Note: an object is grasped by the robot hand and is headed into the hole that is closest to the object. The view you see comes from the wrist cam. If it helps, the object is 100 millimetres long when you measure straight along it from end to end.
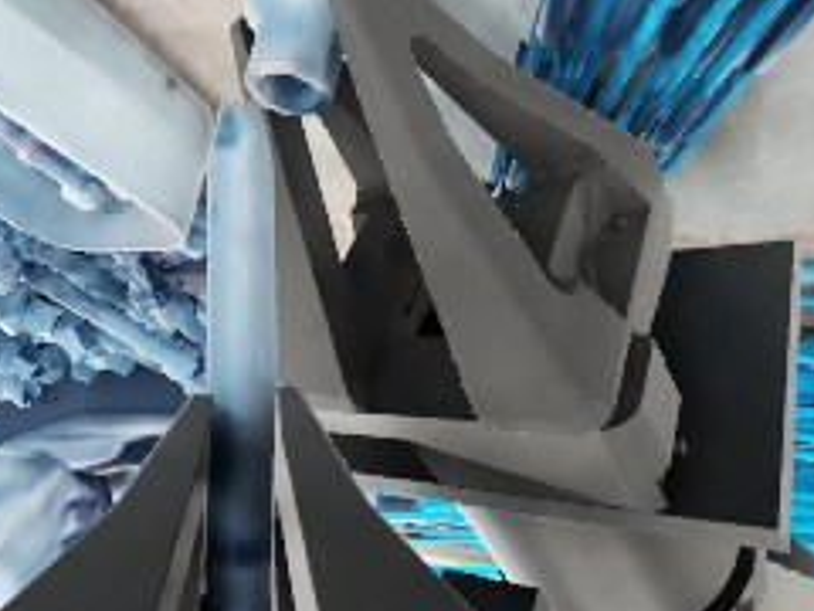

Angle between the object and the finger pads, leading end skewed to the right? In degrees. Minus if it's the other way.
-3
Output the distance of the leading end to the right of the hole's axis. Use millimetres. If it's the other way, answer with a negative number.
-7.0
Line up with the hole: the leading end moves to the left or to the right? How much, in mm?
right, 7.0 mm
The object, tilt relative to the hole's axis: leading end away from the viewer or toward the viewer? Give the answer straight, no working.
toward
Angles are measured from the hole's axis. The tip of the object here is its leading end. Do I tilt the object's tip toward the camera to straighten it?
No.
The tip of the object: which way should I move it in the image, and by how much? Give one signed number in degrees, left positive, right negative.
-15°
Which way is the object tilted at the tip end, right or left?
Left
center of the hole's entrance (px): [287, 92]
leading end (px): [239, 108]
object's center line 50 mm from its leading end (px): [242, 425]
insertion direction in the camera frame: [0.23, -0.87, 0.43]
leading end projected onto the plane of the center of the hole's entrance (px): [246, 83]
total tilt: 17°
